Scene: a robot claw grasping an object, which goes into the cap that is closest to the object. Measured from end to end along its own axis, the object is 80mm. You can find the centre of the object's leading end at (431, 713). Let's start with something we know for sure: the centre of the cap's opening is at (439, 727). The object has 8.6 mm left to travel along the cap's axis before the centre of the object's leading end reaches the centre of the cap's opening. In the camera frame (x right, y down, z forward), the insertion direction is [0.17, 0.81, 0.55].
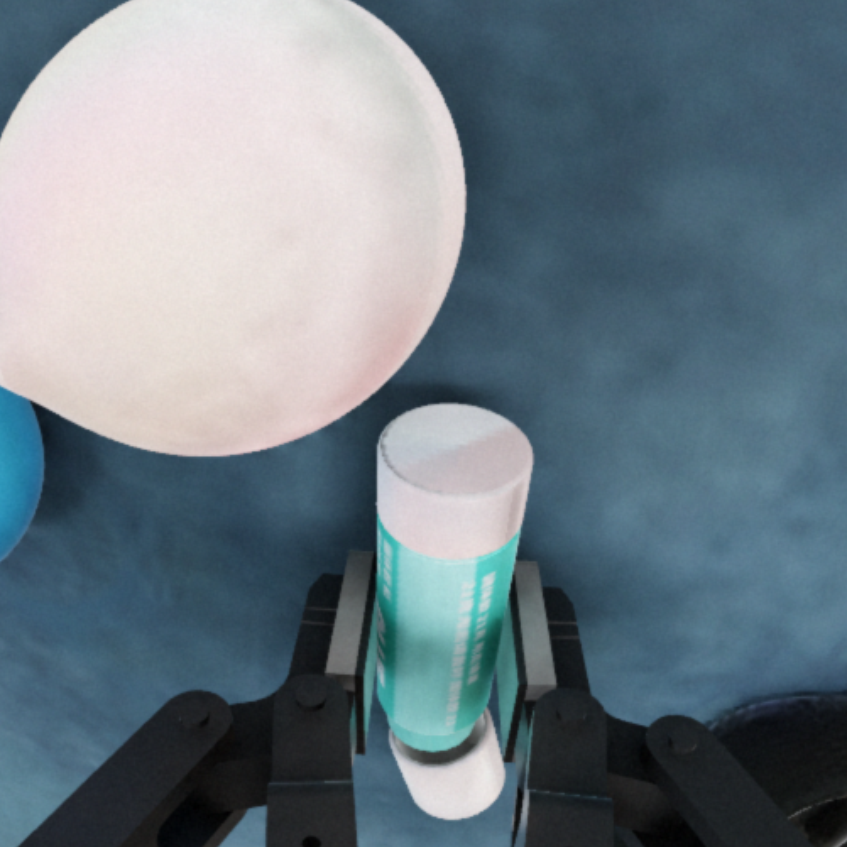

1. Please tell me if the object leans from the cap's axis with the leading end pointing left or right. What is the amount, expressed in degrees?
left, 13 degrees

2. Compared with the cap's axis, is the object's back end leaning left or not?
no

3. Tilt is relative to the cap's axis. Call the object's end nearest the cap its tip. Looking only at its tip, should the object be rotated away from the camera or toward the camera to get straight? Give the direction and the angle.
Toward the camera, 9°

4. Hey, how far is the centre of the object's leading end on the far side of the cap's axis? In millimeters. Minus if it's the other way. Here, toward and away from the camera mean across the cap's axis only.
-2.1

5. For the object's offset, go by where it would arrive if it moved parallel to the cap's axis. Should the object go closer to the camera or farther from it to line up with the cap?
Farther
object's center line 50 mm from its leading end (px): (444, 570)
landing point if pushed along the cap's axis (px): (438, 734)
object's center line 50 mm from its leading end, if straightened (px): (379, 557)
